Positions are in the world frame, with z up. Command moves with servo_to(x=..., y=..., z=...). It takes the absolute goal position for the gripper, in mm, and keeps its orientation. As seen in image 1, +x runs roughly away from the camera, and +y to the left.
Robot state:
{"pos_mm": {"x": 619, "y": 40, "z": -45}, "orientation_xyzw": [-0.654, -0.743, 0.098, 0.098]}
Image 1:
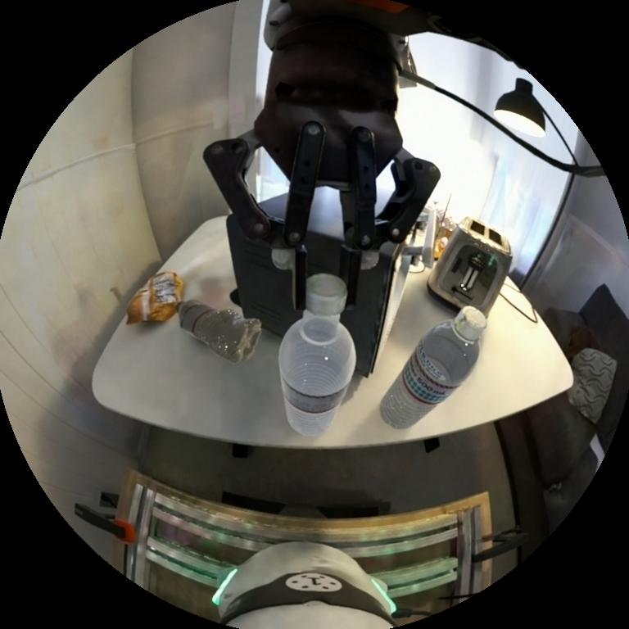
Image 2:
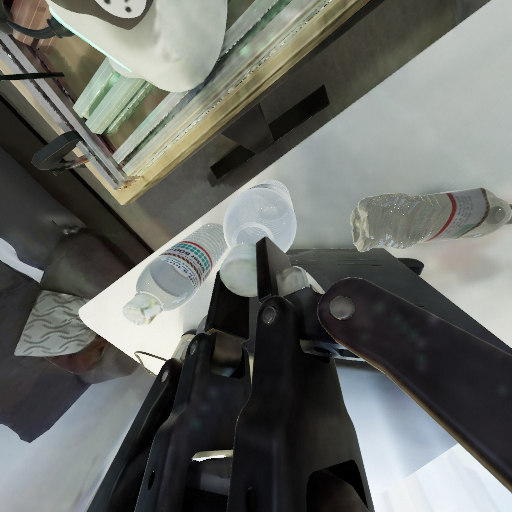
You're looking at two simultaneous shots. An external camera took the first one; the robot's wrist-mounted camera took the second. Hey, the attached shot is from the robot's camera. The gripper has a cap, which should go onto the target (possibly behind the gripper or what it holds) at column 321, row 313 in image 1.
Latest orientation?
[-0.654, -0.743, 0.098, 0.098]
